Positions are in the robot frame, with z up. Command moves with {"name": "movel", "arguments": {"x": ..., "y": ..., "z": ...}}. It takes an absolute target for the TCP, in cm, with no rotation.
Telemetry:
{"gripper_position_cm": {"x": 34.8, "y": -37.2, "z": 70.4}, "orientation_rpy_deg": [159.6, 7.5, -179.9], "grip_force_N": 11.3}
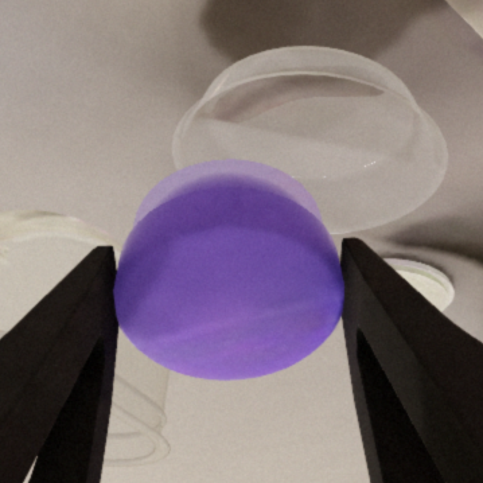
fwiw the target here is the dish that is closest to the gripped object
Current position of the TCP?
{"x": 34.8, "y": -37.2, "z": 70.4}
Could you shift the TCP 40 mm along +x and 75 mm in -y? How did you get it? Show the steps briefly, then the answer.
Now at {"x": 34.8, "y": -37.2, "z": 70.4}
Move by {"x": 4.0, "y": -7.5, "z": 0.0}
x: 34.8 + 4.0 = 38.8
y: -37.2 - 7.5 = -44.7
z: 70.4 + 0.0 = 70.4
=> {"name": "movel", "arguments": {"x": 38.8, "y": -44.7, "z": 70.4}}
